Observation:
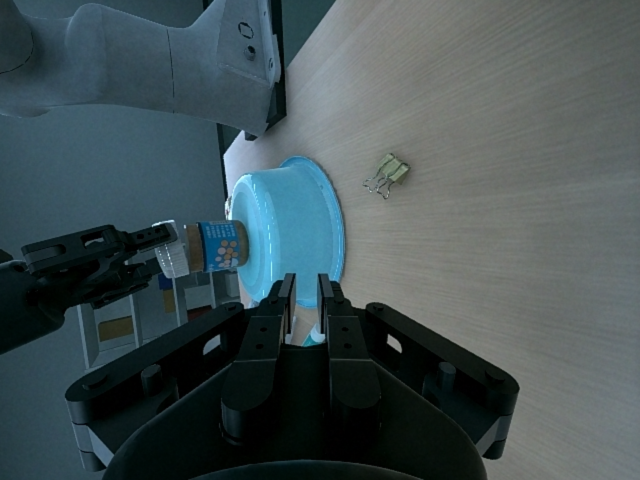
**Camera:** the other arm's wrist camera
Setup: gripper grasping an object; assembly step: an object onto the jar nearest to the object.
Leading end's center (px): (181, 247)
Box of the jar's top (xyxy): [184, 224, 191, 272]
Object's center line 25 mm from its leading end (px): (158, 252)
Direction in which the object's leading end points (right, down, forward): [0.81, -0.24, 0.54]
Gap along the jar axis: 6.5 mm
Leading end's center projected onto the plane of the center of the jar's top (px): (187, 246)
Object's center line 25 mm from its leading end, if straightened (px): (157, 249)
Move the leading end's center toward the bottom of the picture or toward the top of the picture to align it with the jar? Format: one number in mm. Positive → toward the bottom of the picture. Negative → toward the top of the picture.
2.8
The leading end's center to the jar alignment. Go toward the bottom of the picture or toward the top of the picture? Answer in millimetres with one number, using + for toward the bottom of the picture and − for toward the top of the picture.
2.8
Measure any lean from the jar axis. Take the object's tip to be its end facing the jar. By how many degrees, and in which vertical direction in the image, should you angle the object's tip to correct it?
8° down
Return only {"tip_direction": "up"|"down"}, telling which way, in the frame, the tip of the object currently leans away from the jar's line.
{"tip_direction": "up"}
